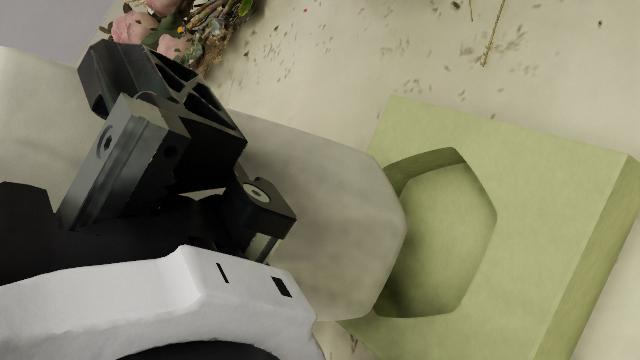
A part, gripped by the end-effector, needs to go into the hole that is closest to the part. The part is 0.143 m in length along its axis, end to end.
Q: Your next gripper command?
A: Tilt the part's back end 4° to the far side, pivoting on its leading end. Move the part 12.9 mm toward the top of the picture and 22.2 mm to the near side. Then slide it straight in.
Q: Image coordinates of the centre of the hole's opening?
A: [414, 231]
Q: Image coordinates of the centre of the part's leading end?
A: [336, 238]
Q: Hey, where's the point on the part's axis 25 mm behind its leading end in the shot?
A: [294, 224]
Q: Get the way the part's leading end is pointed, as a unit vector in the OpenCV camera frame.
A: [0.69, 0.28, 0.67]
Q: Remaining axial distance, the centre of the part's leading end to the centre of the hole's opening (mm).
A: 19.8 mm
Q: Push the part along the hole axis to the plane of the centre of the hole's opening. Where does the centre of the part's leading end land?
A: [368, 248]
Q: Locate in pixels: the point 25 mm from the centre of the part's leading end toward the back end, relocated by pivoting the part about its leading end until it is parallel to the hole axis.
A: [291, 223]
